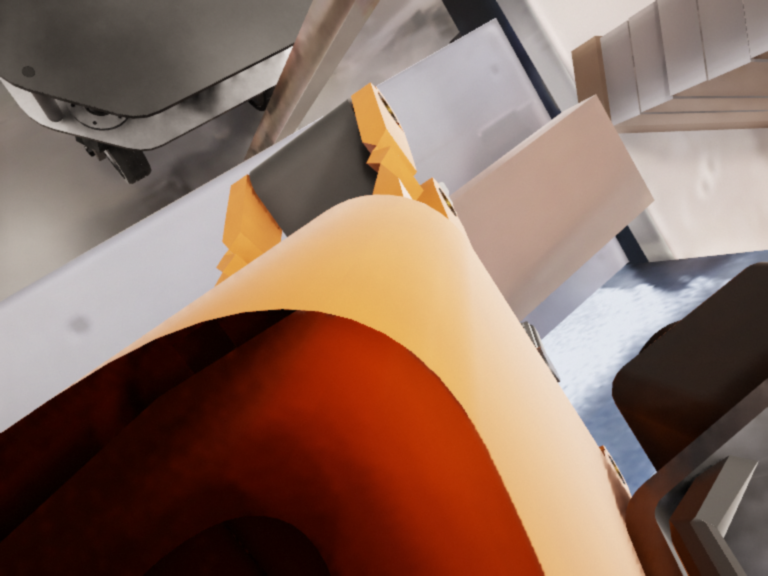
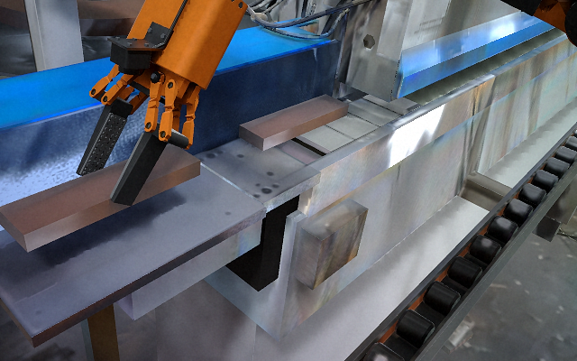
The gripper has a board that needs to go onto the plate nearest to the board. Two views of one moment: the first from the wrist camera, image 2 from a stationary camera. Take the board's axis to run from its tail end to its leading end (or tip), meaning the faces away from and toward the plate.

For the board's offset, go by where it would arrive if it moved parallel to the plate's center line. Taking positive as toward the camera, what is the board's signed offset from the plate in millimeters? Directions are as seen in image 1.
-13.5 mm

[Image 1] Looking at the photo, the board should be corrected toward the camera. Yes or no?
Yes
